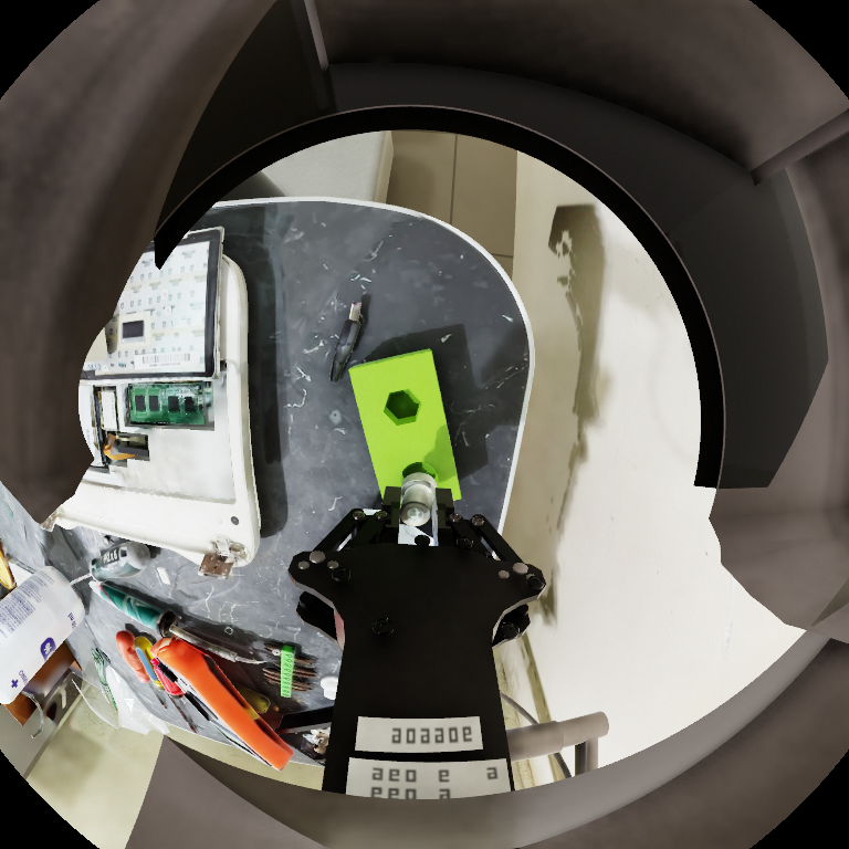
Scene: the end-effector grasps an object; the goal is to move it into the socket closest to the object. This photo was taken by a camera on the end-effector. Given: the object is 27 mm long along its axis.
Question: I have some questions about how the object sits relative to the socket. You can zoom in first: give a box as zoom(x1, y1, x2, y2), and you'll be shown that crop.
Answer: zoom(380, 460, 500, 580)
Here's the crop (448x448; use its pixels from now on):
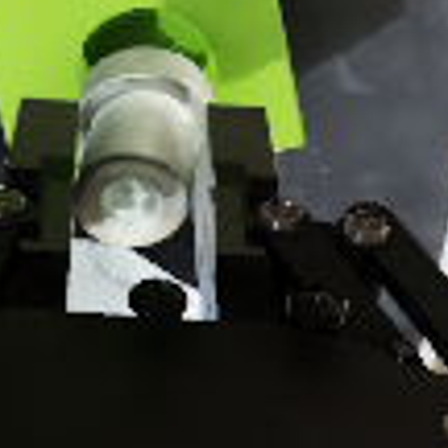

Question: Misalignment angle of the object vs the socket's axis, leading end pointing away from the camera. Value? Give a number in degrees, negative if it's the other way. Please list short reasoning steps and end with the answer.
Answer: If it were straight, the object would be seen about 24° from end-on
It's seen about 34° from end-on
Its back end leans 34 - 24 = 10° farther from the camera, so its leading end points closer to the camera
=> -10

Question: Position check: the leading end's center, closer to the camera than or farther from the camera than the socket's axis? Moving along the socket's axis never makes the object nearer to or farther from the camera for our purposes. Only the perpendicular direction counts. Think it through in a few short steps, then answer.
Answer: Leading end at x=146, y=102, socket at x=147, y=75
Gap along the axis ≈ 14.6 mm
Pushed straight in, it lands at x=145, y=65
Its miss has a component of 9.4 px closer to the camera
Scale that way ≈ 5.75 px/mm
Offset = 9.4 / 5.75 = 1.6 mm
=> closer

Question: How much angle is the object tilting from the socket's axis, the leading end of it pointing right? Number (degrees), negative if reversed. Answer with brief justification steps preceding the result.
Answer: Leading end at x=146, y=102
20 mm back along its center line: x=146, y=184
If it were straight, that would be at x=147, y=162
The difference has a component of 2.0 px left
At about 7.37 px/mm, that's 2.0 / 7.37 = 0.3 mm
Its back end leans asin(0.3 / 20) = 1° that way, so its leading end points right
=> 1
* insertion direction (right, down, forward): [-0.02, -0.25, 0.97]
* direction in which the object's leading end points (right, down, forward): [-0.01, -0.41, 0.91]
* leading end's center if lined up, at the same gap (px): x=148, y=112
